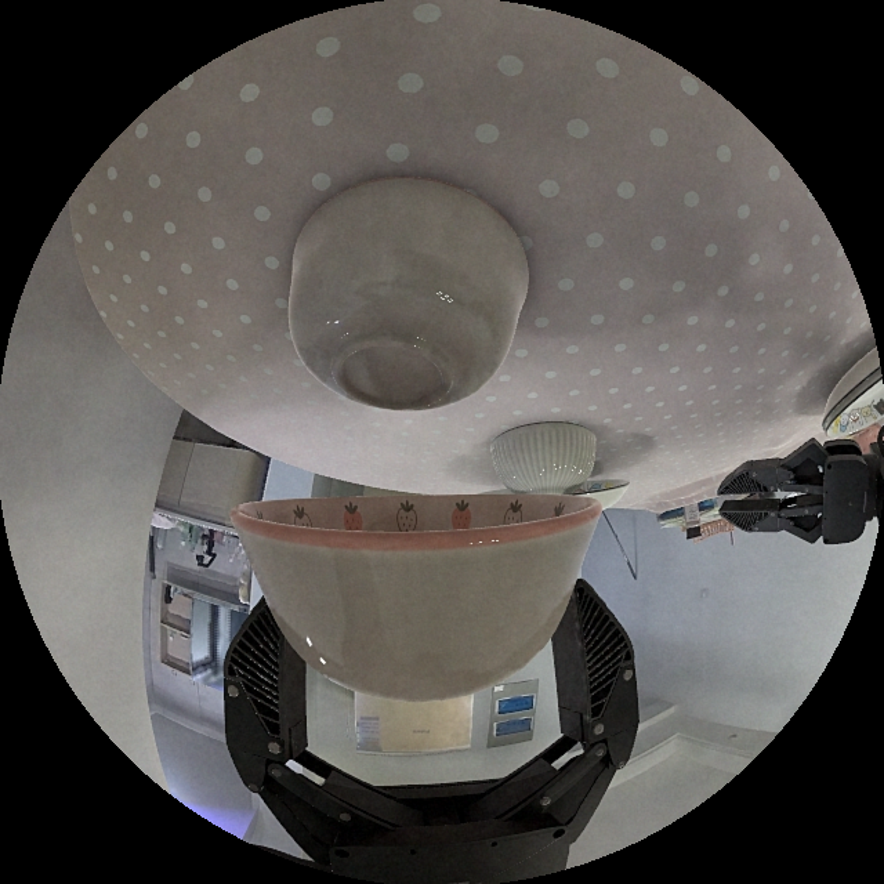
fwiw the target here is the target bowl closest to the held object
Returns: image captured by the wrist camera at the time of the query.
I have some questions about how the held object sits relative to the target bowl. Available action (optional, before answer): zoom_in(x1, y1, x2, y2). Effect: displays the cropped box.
zoom_in(200, 290, 730, 820)
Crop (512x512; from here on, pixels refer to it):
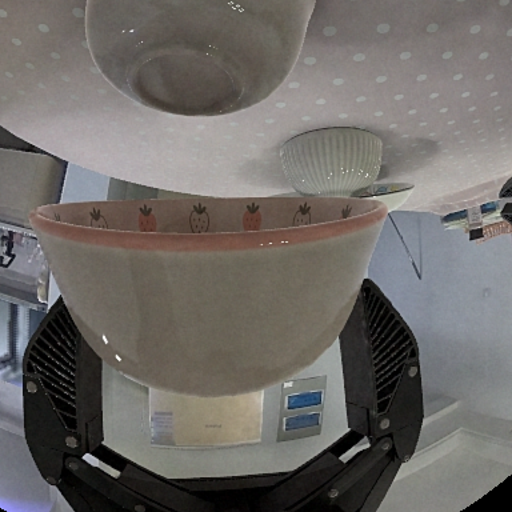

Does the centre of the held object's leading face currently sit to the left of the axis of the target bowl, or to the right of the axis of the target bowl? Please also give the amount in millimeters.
right, 14 mm

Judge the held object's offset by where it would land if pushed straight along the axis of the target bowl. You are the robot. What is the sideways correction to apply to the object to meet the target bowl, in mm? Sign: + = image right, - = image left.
-14 mm

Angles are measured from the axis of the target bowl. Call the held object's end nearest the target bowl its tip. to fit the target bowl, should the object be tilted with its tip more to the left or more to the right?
right

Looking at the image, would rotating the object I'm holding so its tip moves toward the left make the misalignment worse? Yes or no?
Yes

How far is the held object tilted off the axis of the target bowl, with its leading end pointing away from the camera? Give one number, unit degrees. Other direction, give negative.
-15

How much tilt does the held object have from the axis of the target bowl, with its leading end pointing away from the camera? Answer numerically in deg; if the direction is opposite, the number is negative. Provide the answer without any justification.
-15

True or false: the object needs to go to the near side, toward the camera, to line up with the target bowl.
True
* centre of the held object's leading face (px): [208, 206]
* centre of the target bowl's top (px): [183, 87]
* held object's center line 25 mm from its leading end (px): [210, 270]
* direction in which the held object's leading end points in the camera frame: [-0.02, -0.99, 0.12]
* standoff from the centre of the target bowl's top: 48 mm
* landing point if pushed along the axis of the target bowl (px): [216, 95]
